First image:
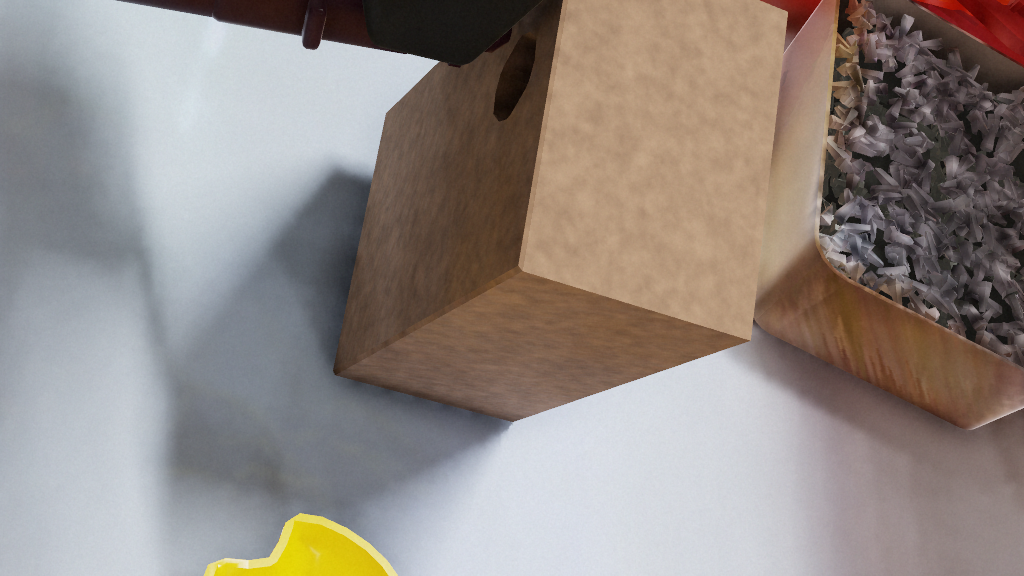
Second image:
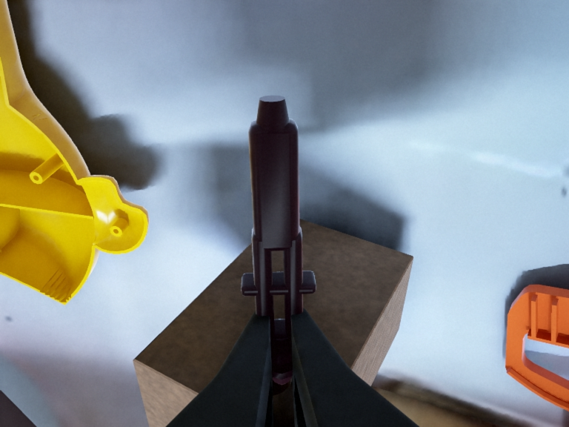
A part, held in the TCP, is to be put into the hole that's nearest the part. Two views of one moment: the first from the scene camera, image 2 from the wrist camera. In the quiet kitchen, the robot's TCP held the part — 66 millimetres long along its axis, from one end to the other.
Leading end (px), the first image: (509,33)
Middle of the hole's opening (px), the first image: (514,76)
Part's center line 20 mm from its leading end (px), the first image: (365,7)
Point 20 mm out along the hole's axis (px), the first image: (379,28)
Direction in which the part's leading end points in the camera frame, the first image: [0.96, 0.13, 0.26]
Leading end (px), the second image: (281,380)
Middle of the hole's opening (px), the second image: (267,373)
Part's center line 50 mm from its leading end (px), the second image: (274,181)
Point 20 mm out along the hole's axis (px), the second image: (266,315)
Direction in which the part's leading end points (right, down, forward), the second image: [0.02, 0.91, 0.42]
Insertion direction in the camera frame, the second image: [-0.01, 0.82, 0.57]
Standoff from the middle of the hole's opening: 2.5 mm
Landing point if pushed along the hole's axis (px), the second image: (281,387)
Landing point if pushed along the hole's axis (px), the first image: (525,39)
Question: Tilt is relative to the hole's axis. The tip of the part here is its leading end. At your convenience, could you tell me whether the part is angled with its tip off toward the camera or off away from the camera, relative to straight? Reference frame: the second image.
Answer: Toward
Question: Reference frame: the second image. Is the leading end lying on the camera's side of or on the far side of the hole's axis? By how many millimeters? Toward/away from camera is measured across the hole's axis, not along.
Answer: Camera's side, 4.1 mm
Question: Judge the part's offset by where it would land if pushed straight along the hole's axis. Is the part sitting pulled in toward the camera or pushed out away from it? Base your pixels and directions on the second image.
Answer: Pulled in toward the camera, 4.1 mm.
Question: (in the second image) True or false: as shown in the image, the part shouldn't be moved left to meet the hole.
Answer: False
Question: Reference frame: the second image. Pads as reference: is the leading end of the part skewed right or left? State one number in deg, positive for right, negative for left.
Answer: 0
